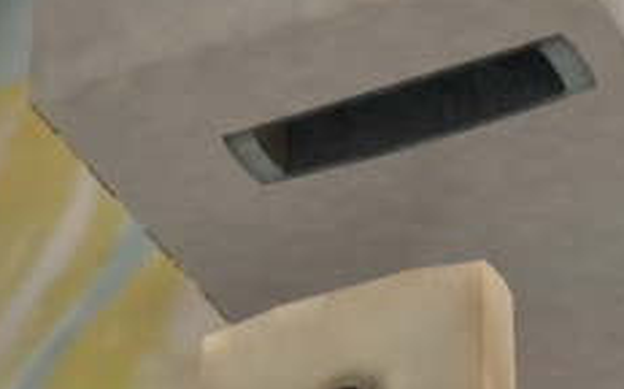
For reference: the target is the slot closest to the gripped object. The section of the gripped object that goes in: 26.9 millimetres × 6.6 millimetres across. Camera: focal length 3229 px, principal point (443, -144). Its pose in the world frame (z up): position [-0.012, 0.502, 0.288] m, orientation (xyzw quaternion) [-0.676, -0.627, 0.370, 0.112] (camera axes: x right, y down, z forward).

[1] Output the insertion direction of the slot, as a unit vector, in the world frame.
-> [-1.00, -0.09, 0.00]
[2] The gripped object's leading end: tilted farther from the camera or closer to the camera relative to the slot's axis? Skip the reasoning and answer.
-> Farther
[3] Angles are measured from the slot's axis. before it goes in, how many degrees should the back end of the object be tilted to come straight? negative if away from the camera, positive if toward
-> -1.7°
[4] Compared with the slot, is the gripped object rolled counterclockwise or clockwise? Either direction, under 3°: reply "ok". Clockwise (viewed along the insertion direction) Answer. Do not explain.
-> ok
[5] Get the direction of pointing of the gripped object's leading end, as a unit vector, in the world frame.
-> [-1.00, -0.08, -0.04]
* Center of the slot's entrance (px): (409, 114)
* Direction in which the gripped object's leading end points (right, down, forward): [0.00, -0.72, 0.69]
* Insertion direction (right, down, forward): [-0.03, -0.74, 0.67]
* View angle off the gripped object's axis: 54.2°
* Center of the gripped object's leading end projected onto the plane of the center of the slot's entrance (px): (352, 110)
